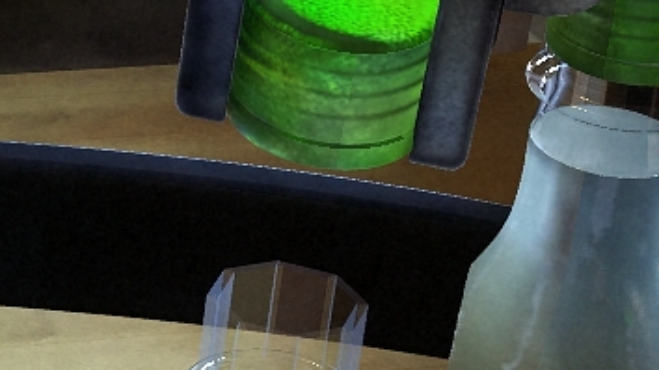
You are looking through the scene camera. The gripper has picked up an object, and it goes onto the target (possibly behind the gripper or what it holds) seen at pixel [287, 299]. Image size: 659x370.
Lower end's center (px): [324, 110]
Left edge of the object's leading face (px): [221, 93]
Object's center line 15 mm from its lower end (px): [343, 9]
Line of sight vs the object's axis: 56°
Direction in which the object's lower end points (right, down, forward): [-0.13, 0.79, 0.60]
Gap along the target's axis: 26 mm
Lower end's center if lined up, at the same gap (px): [314, 116]
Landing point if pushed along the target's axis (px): [297, 294]
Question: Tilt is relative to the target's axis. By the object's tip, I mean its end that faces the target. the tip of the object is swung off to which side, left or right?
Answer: left
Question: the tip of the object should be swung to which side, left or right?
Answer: right
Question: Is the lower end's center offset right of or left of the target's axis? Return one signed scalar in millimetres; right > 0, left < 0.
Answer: 1
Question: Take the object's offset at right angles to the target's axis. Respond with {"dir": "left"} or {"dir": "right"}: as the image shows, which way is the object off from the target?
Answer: {"dir": "right"}
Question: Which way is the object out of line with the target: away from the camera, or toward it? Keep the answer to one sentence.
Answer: It is out of line away from the camera.
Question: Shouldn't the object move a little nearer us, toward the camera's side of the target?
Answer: Yes
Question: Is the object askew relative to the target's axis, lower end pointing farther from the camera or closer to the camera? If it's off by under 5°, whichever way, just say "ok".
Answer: Farther
